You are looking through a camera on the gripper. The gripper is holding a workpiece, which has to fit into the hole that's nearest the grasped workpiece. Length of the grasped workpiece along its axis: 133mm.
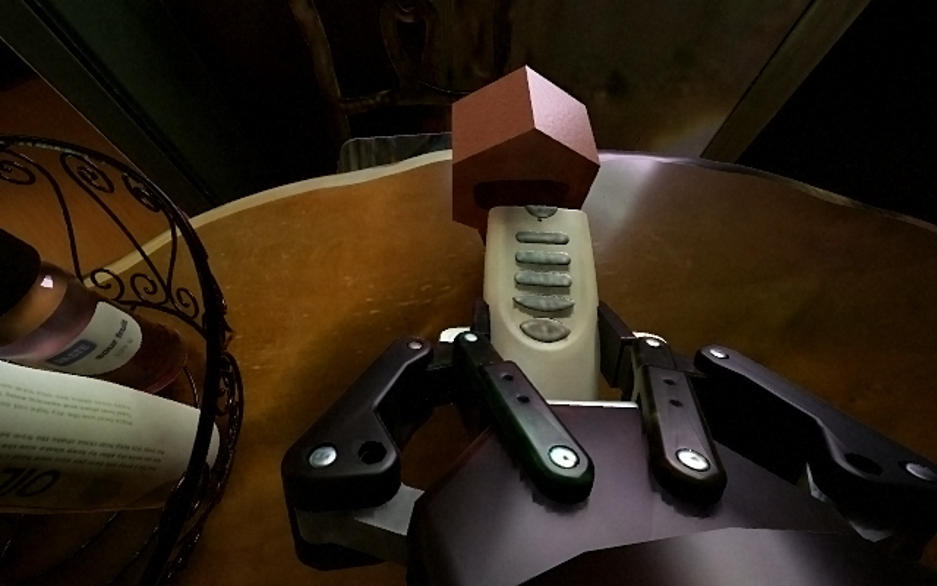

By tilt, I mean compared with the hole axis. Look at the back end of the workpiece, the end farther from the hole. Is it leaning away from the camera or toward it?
Away

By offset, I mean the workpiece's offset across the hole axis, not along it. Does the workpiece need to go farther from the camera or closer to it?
Farther from the camera, by 4.4 mm.
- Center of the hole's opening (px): (520, 196)
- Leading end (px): (535, 217)
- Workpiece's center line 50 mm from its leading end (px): (538, 310)
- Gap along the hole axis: 19.2 mm
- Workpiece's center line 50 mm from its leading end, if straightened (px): (547, 306)
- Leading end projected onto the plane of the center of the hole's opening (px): (531, 188)
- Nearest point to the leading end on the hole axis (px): (523, 224)
